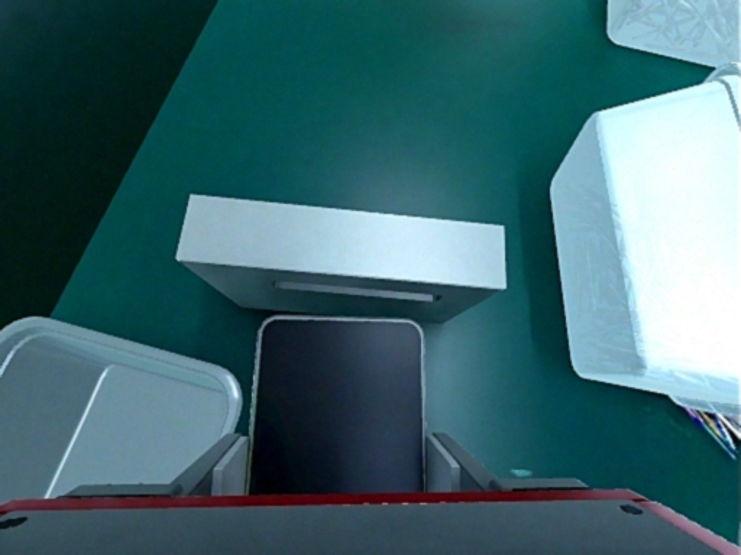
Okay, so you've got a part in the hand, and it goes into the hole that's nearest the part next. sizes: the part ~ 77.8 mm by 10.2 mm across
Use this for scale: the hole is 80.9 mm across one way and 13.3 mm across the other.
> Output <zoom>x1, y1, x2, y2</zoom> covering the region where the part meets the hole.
<zoom>150, 185, 520, 555</zoom>
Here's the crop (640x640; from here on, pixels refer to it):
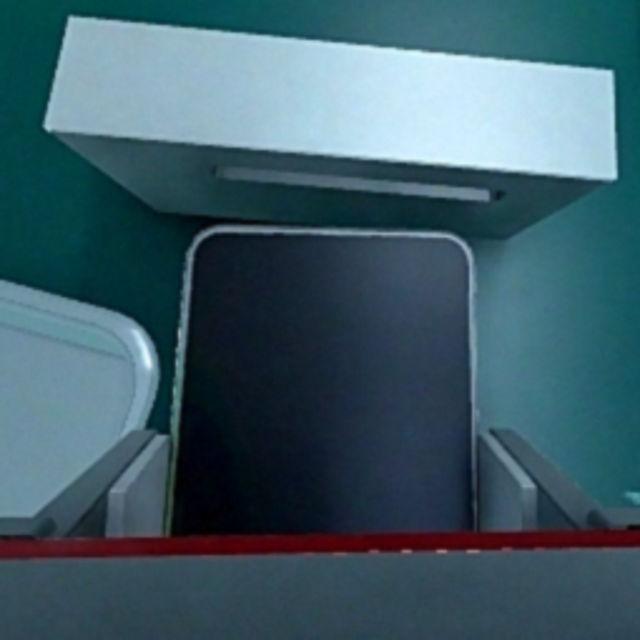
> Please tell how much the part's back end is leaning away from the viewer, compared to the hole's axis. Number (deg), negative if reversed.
2
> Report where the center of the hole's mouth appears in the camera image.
(358, 184)
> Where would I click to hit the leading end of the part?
(334, 228)
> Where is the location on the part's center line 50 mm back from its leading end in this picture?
(327, 420)
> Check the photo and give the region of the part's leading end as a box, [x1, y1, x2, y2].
[206, 223, 455, 233]
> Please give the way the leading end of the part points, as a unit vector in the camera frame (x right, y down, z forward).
[0.01, -0.97, 0.24]
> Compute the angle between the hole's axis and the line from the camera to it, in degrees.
76°
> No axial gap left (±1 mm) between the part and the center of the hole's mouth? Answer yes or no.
no
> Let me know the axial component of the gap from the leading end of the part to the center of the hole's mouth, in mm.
11.8 mm
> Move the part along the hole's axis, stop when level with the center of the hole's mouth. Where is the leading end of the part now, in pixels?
(337, 187)
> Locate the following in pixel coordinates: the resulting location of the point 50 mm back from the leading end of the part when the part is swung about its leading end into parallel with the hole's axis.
(316, 421)
